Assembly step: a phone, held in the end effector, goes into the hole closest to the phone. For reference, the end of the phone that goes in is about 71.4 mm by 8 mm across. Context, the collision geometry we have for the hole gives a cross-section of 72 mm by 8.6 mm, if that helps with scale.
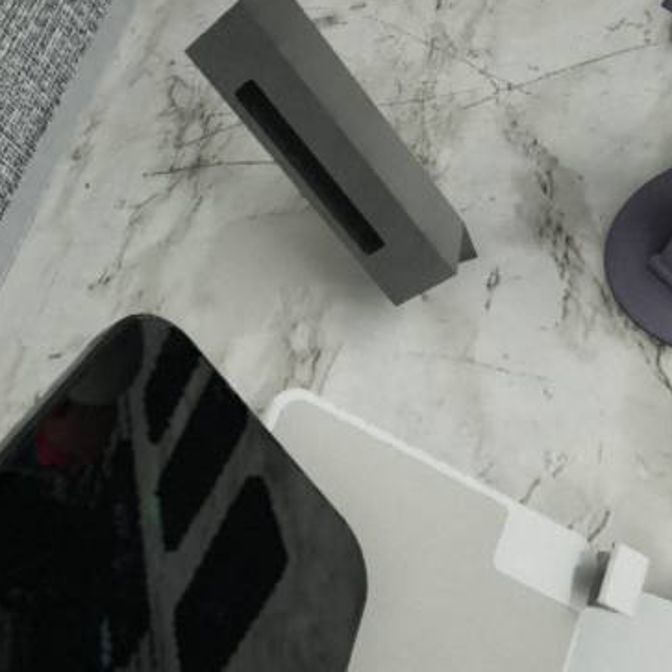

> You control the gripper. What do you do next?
Swing the phone's tail end 5° right, pivoting on its leading end. Shift the phone 1.44 cm left and 1.23 cm to the far side. Then guide it straight in.
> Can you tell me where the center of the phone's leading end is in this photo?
[258, 436]
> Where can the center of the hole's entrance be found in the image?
[312, 171]
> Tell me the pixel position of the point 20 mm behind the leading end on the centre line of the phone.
[218, 512]
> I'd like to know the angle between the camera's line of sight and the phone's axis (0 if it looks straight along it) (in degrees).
47°
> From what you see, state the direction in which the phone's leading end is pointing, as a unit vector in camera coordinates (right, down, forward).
[0.34, -0.53, 0.77]
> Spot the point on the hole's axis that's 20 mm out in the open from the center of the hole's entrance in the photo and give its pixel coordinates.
[298, 198]
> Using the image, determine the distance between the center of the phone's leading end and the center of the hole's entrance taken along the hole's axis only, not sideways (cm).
13.04 cm
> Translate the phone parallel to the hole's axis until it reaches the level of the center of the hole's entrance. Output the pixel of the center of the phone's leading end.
[366, 158]
